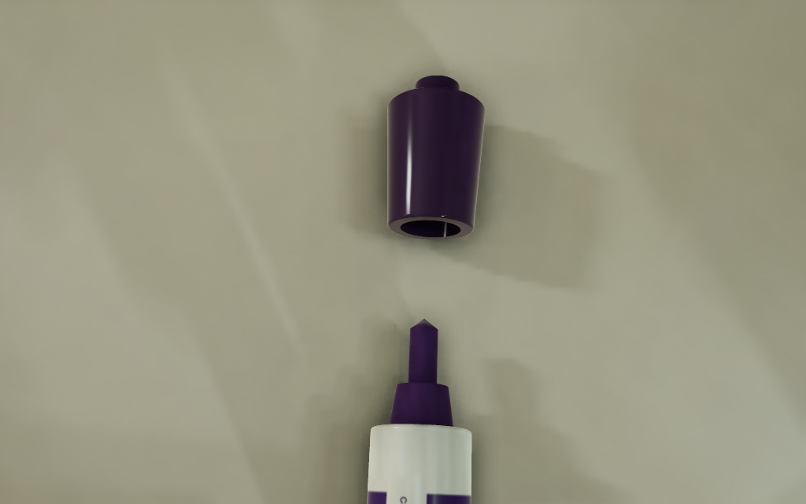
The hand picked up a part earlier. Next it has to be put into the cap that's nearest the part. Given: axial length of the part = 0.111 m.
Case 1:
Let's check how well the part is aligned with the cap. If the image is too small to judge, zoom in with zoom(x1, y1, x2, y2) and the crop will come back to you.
zoom(160, 110, 550, 500)
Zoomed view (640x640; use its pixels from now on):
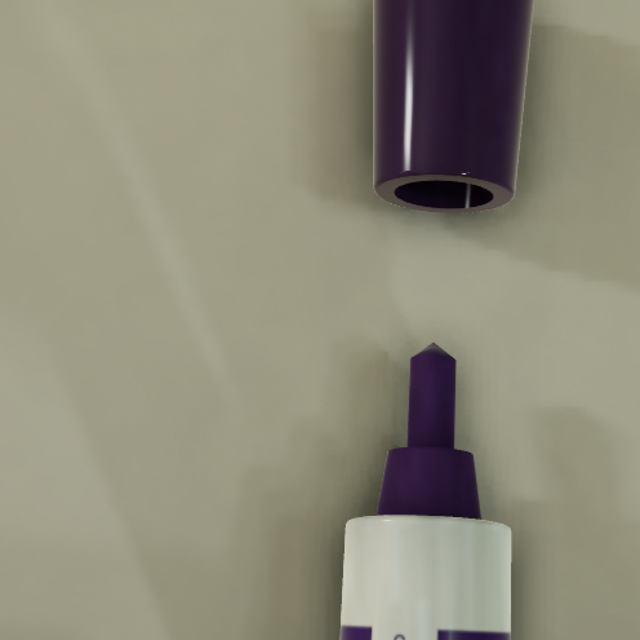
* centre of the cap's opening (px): (443,195)
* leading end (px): (433,342)
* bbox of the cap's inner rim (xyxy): [394, 180, 493, 208]
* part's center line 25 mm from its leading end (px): (426,585)
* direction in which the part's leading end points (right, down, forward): [0.04, -0.93, 0.35]
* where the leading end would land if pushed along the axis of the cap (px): (440,194)
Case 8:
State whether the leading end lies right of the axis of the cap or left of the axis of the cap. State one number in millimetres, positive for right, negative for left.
-0.3
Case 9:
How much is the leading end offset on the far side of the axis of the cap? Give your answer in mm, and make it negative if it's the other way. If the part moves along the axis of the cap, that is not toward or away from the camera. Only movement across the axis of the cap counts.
-0.2
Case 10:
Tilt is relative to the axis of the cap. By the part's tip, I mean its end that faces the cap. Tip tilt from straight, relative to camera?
7° away from the camera.
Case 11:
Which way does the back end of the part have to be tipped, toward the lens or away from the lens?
Away from the lens
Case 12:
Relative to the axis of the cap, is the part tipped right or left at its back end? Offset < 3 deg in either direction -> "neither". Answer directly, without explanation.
neither
